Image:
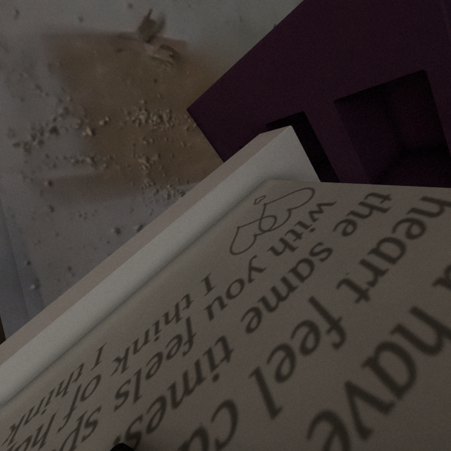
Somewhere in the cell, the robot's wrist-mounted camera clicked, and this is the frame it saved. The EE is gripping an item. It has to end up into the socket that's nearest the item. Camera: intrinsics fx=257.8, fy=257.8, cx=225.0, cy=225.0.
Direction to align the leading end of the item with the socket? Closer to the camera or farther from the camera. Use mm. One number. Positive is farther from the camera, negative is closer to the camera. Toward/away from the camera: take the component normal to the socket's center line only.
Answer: -3.4
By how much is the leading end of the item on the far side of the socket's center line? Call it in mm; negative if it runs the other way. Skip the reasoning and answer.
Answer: 3.4
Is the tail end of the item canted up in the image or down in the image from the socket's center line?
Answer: up
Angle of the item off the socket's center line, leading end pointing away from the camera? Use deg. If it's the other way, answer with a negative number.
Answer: -1
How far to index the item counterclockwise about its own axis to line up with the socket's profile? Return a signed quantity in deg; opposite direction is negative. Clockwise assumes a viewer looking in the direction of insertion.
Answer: 0
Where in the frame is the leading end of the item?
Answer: [291, 161]
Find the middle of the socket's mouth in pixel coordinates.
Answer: [301, 153]
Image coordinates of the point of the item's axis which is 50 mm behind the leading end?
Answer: [234, 211]
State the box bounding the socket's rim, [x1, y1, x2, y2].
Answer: [264, 110, 341, 185]
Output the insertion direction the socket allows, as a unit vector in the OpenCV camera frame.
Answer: [0.72, -0.67, 0.18]
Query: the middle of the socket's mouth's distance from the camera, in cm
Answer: 17.5 cm
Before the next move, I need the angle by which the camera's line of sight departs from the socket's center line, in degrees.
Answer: 57 degrees
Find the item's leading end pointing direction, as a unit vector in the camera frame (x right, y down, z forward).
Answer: [0.74, -0.65, 0.17]
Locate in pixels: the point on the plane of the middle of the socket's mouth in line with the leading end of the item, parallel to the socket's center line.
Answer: [298, 155]
